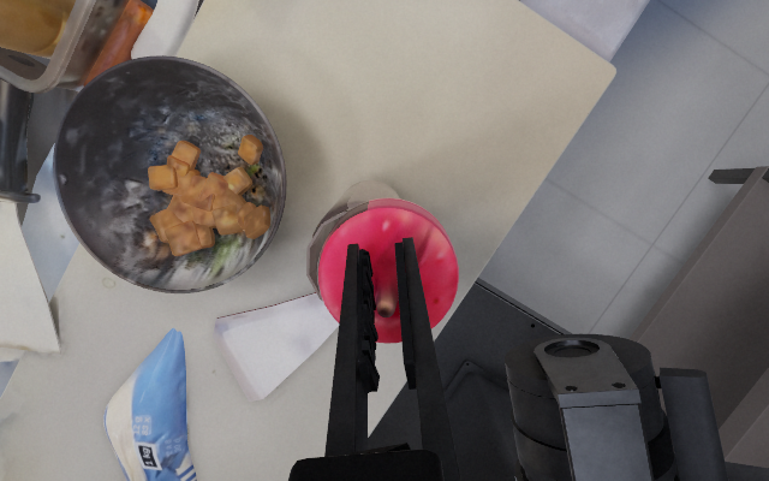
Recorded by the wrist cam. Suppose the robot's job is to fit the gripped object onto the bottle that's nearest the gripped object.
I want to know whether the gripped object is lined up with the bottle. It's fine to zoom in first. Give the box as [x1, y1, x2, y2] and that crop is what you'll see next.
[180, 110, 510, 440]
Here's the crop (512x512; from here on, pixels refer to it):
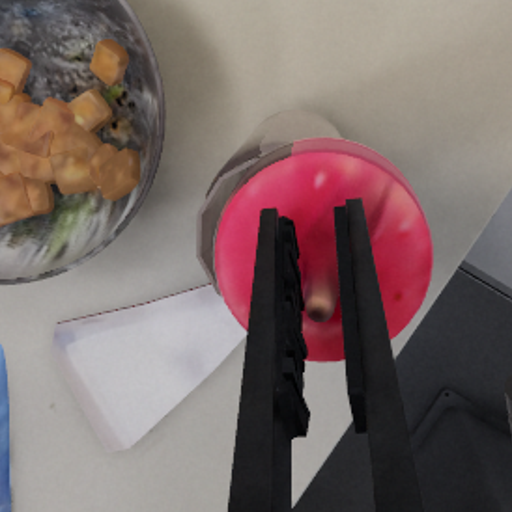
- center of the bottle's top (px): (279, 239)
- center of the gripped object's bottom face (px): (323, 239)
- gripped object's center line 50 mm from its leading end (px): (315, 289)
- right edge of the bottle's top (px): (364, 239)
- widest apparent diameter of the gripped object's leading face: 205 px
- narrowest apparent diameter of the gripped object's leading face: 198 px
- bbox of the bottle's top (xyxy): [195, 156, 363, 319]
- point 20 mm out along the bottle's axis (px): (274, 254)
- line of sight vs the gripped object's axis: 13°
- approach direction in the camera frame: [0.02, -0.15, 0.99]
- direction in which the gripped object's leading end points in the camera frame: [0.04, -0.16, 0.99]
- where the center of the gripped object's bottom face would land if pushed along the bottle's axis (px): (323, 230)
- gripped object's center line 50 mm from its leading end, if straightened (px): (321, 288)

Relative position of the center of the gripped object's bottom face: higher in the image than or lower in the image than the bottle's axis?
higher

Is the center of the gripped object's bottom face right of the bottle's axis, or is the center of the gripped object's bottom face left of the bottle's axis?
right

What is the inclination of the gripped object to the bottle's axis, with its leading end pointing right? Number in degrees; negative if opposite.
1

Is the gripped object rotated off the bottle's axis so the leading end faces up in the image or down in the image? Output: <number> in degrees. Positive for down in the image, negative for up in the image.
0
